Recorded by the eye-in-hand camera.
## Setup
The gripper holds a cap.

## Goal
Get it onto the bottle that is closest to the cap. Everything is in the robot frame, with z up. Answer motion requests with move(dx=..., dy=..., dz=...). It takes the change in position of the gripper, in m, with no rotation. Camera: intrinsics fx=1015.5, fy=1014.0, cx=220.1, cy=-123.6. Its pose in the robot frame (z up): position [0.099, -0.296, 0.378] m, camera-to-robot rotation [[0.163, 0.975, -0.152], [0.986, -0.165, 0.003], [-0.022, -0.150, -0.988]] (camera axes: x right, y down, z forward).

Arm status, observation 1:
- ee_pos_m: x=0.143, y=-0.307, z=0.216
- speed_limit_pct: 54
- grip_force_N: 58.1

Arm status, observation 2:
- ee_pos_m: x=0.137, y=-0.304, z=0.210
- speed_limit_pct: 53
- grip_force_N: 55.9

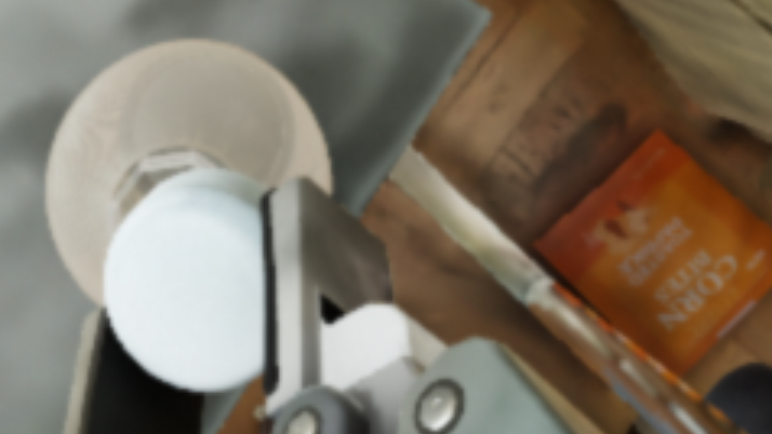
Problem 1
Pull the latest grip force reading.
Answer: 55.9 N
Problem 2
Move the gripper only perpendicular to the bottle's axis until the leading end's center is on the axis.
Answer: move(dx=-0.004, dy=-0.006, dz=0.000)
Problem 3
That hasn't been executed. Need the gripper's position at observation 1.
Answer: x=0.143, y=-0.307, z=0.216
